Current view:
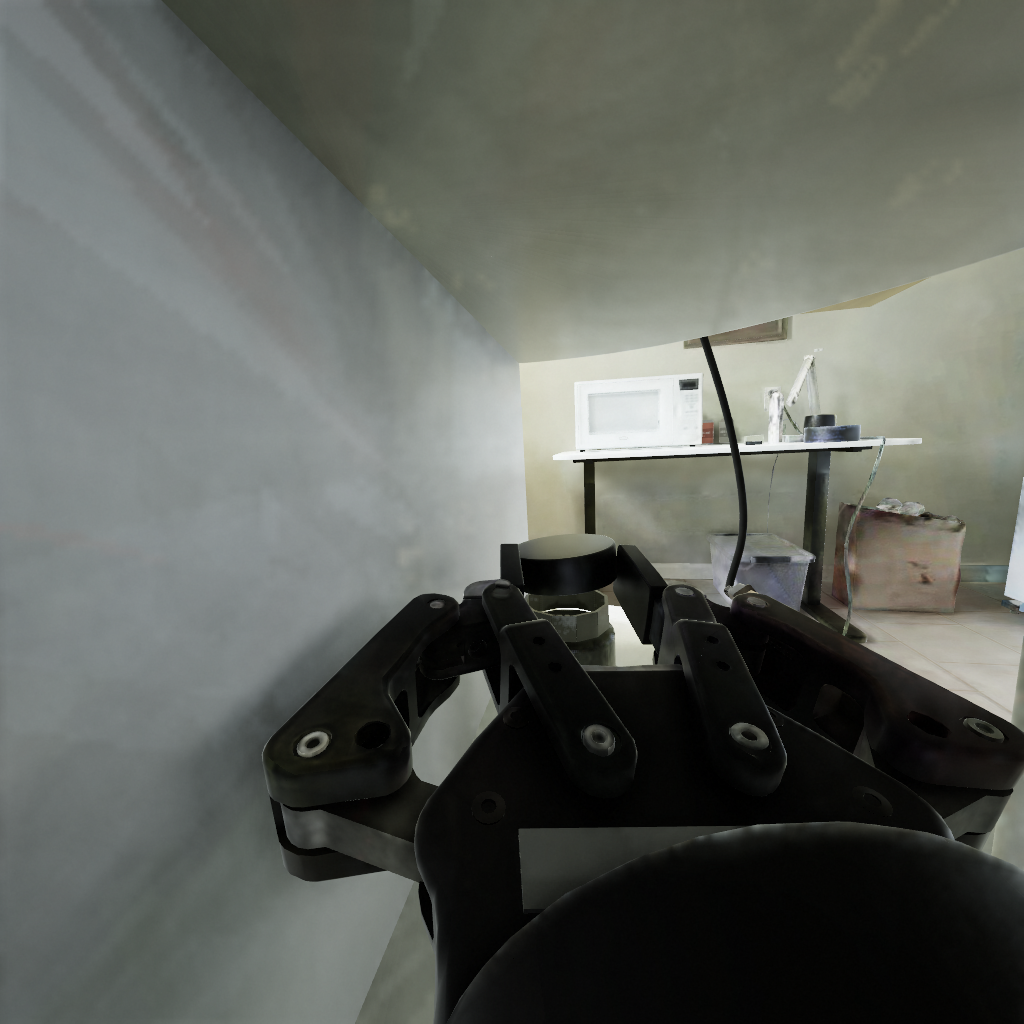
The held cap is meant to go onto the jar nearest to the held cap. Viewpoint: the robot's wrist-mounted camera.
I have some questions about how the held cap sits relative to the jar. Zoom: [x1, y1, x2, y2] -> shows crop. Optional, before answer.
[430, 500, 630, 700]
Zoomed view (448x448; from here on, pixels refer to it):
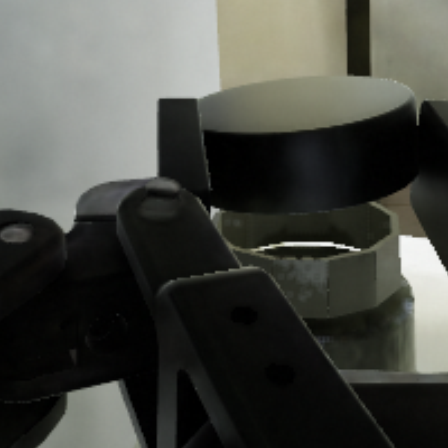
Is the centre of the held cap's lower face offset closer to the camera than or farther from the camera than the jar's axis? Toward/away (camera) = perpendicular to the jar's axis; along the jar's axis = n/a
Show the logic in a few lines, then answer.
Leading end at (301, 174), jar at (303, 222)
Gap along the axis ≈ 13.2 mm
Pushed straight on, it lands at (303, 241)
Its miss has a component of 18.9 px closer to the camera
Scale that way ≈ 1.91 px/mm
Offset = 18.9 / 1.91 = 9.9 mm
Answer: closer
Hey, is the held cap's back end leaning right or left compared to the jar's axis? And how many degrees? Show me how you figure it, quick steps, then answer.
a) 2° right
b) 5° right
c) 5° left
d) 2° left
Leading end at (301, 174)
10 mm back along its center line: (295, 123)
If it were straight, that would be at (299, 123)
The difference has a component of 4.1 px left
At about 5.37 px/mm, that's 4.1 / 5.37 = 0.8 mm
Its back end leans asin(0.8 / 10) = 5° that way, so its leading end points right
Answer: c
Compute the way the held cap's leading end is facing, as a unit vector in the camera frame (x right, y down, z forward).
[0.13, 0.98, 0.14]
